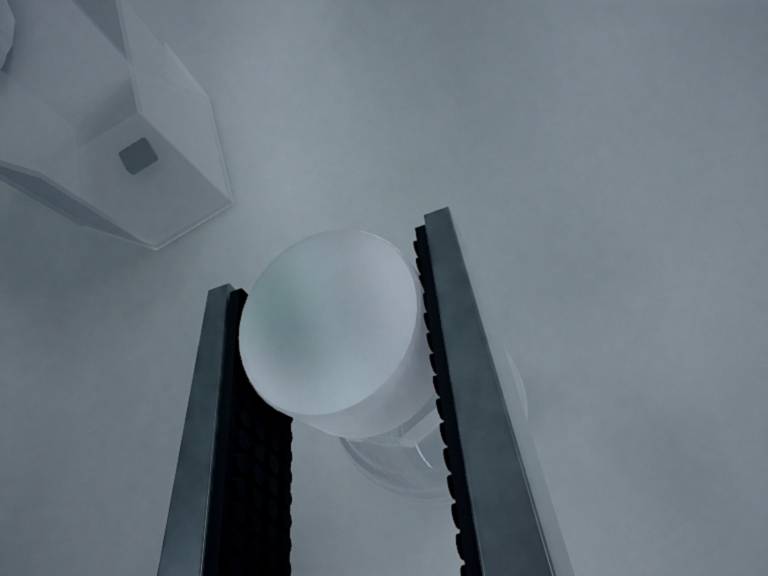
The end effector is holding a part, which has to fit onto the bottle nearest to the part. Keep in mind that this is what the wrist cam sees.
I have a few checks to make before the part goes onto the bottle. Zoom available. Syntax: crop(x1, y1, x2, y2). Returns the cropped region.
crop(210, 200, 490, 480)
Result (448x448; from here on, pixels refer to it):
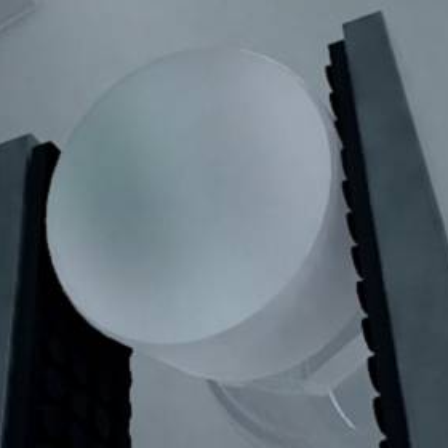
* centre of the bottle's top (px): (273, 280)
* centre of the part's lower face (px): (250, 241)
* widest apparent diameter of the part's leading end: 282 px
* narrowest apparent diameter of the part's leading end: 246 px
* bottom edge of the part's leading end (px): (241, 382)
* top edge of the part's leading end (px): (259, 113)
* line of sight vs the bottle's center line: 12 degrees
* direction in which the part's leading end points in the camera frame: [0.35, 0.38, 0.86]
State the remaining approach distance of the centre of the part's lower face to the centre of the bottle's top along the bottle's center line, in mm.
Hard to tell from nearly end-on: about 0 to 8 mm. A side view would settle it.
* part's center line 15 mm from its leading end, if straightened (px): (223, 218)
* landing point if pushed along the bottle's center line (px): (258, 248)
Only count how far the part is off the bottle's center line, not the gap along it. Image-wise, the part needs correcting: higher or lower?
Lower
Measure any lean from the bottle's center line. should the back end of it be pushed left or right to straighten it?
right
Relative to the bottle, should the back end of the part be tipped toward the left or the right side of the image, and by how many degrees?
Toward the right side, 11 degrees
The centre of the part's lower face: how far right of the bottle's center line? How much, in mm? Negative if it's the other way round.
-1.8
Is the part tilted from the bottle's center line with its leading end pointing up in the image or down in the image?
down
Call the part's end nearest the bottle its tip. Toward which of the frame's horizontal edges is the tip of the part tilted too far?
Toward the bottom edge
